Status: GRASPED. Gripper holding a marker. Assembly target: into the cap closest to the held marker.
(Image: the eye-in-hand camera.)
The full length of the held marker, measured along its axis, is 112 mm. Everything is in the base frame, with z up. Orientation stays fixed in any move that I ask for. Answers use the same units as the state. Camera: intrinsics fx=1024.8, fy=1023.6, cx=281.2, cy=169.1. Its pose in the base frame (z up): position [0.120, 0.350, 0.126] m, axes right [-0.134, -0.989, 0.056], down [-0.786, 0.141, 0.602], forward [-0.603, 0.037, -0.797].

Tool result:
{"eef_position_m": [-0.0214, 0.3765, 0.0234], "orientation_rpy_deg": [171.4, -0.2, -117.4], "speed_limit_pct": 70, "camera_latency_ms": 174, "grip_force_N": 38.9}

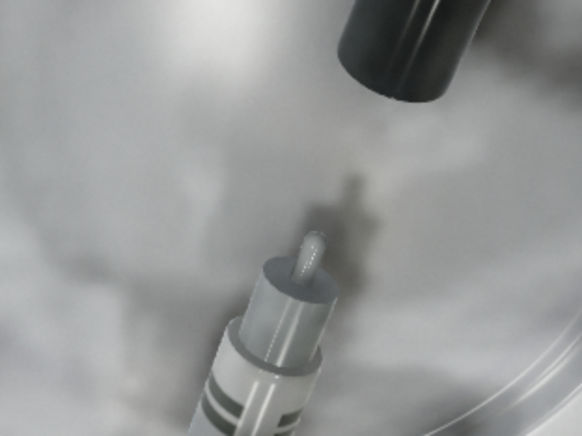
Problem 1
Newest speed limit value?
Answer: 70%
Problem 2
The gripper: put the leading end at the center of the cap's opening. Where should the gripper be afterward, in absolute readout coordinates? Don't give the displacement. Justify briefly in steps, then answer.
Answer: Now at [-0.0214, 0.3765, 0.0234]
Move by [0.0229, -0.0123, -0.0035]
x: -0.0214 + 0.0229 = 0.0015
y: 0.3765 - 0.0123 = 0.3642
z: 0.0234 - 0.0035 = 0.0199
So: [0.0015, 0.3642, 0.0199]
